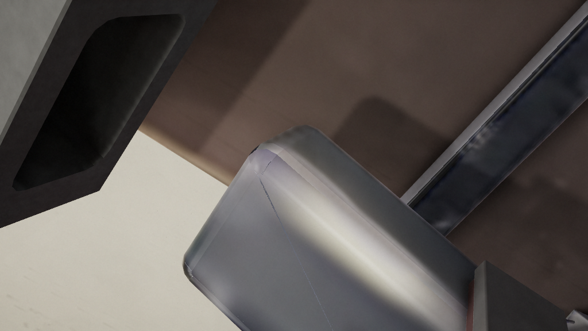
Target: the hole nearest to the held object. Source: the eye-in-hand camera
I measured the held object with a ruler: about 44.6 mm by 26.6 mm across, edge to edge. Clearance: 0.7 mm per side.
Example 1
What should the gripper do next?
Swing the held object's tail end 3 deg left, pivoting on its leading end. Twist it 3 deg clockwise, as seen from its tail end. Shift the held object 8.2 mm left and 28.5 mm closer to the camera. Then guide it straight in.

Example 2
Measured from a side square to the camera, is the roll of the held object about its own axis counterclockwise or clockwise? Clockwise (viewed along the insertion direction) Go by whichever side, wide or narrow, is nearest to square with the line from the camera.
Counterclockwise
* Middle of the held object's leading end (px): [237, 191]
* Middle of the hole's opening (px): [100, 103]
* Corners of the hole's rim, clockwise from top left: [99, 18], [193, 12], [100, 165], [4, 196]
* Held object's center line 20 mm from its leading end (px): [298, 246]
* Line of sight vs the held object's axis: 78 deg
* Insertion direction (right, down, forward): [-0.70, -0.69, 0.18]
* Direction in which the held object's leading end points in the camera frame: [-0.74, -0.65, 0.17]
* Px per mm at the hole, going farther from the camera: 2.2
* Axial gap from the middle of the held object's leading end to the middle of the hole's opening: 27.0 mm
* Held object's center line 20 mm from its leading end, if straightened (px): [295, 250]
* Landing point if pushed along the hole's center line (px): [162, 115]
